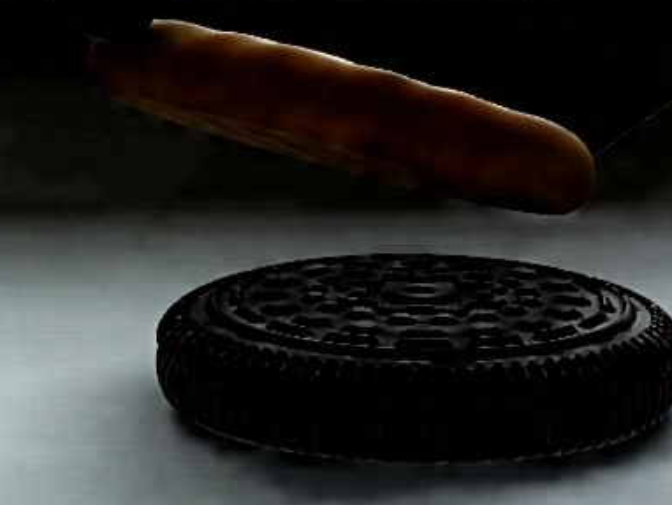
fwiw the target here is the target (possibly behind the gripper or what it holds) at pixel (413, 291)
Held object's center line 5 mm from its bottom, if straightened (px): [334, 99]
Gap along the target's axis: 9 mm
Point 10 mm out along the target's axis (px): [415, 174]
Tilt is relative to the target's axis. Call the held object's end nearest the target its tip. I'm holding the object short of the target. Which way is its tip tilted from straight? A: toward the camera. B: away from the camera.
A
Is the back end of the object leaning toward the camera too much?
No
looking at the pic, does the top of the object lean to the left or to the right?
right
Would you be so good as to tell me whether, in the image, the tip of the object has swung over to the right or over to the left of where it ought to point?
It has swung 14° over to the left.
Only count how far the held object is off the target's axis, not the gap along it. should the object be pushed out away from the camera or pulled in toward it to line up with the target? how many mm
pulled in toward the camera, 10 mm
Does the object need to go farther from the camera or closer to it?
Closer to the camera, by 10 mm.
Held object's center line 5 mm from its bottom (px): [349, 99]
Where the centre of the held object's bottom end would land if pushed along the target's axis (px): [332, 262]
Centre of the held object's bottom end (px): [333, 156]
